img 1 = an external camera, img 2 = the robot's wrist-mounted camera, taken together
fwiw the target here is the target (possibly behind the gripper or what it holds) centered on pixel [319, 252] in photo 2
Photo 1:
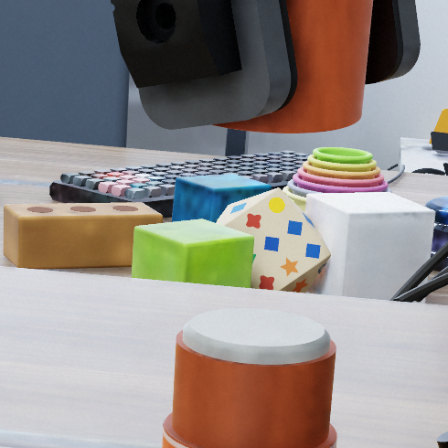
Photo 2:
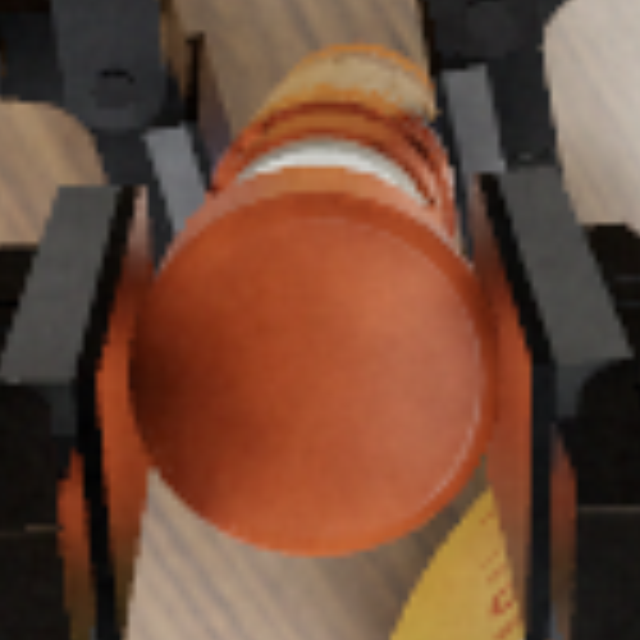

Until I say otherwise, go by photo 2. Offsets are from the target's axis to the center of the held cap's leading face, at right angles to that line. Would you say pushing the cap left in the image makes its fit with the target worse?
No
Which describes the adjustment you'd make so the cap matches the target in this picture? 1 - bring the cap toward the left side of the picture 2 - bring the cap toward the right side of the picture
1
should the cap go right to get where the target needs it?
no
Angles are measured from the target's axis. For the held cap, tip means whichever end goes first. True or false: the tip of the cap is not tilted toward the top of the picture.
True
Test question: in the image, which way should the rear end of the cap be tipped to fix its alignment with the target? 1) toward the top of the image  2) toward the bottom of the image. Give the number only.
2
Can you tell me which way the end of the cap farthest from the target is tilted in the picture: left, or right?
Right
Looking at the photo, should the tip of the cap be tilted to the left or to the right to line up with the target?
To the right.
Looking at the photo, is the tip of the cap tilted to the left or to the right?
To the left.
